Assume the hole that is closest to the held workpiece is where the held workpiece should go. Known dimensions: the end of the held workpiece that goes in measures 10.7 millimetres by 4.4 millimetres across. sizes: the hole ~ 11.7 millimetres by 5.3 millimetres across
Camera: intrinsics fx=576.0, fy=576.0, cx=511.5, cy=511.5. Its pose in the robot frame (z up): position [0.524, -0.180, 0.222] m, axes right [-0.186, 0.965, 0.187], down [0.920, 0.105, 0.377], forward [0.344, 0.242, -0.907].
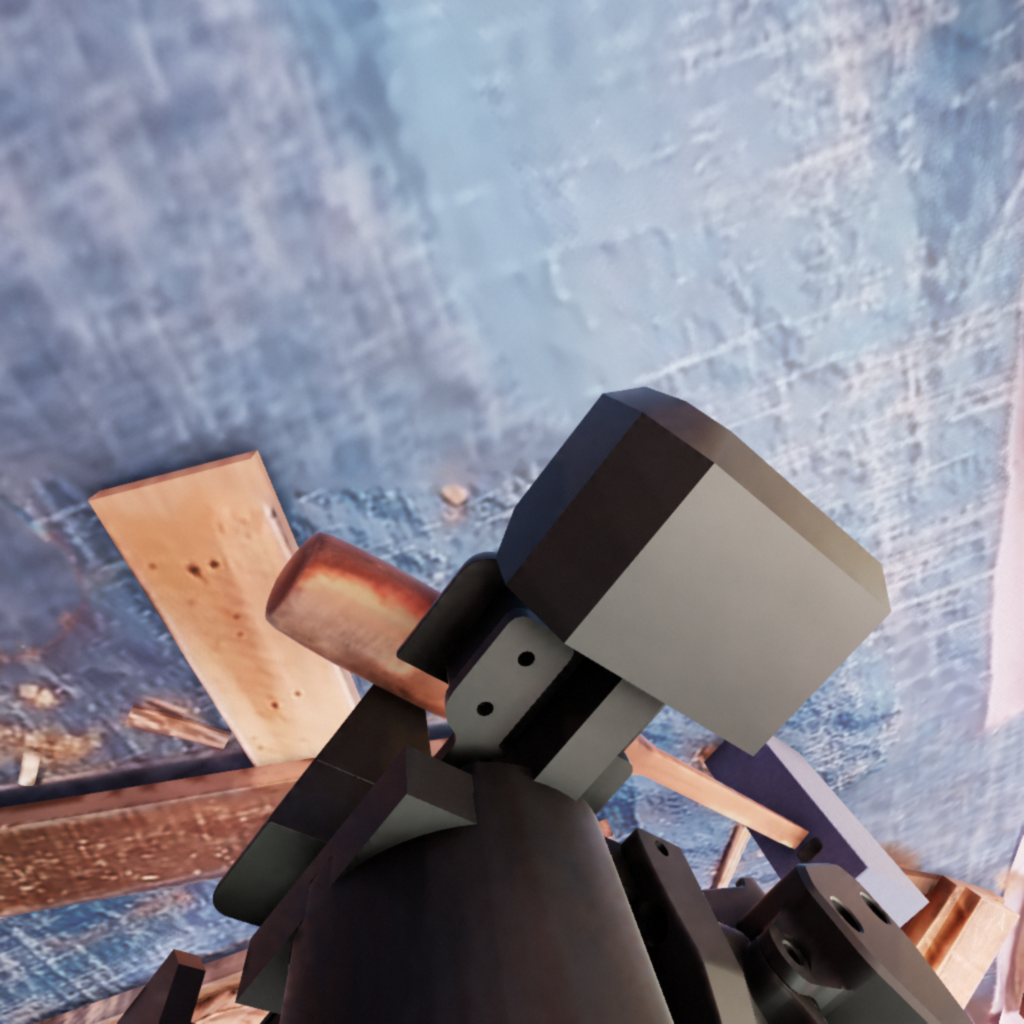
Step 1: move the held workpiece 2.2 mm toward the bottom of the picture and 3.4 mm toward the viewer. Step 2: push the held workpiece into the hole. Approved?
No. Roll the held workpiece 6° clockwise, as seen from its rear end. Then make that move, and slide it straight in.
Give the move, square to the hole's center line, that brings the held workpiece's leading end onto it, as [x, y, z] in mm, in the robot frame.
[0.3, -0.2, 4.0]
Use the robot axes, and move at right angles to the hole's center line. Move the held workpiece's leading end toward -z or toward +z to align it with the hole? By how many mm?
4.0 mm +z
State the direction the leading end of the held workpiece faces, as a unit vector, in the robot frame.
[0.47, 0.88, 0.01]
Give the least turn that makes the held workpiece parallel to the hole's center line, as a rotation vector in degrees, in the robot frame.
[0, 0, 0]
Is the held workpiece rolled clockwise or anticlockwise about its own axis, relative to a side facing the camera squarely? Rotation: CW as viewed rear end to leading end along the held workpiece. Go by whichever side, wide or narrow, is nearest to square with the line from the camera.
clockwise
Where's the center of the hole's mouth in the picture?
x=810, y=850
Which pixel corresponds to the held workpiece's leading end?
x=801, y=840
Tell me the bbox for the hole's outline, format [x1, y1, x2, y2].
[798, 838, 821, 862]
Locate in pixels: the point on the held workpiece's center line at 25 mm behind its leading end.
x=768, y=822
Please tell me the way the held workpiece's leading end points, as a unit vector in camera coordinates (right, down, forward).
[0.77, 0.53, 0.37]
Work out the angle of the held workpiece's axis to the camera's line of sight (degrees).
33
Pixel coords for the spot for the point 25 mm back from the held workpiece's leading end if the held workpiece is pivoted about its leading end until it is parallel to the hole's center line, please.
x=768, y=822
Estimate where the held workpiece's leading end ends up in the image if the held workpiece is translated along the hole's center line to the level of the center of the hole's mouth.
x=804, y=842
